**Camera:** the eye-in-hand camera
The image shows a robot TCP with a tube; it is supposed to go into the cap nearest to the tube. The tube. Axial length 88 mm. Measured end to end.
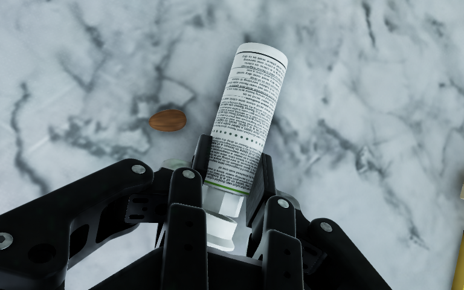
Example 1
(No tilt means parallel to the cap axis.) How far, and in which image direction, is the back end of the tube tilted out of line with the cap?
6° to the left
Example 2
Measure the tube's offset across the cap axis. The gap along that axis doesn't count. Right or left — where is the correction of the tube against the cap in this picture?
Left
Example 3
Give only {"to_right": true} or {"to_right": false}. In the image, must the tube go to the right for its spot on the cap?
{"to_right": false}
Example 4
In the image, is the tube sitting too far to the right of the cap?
Yes
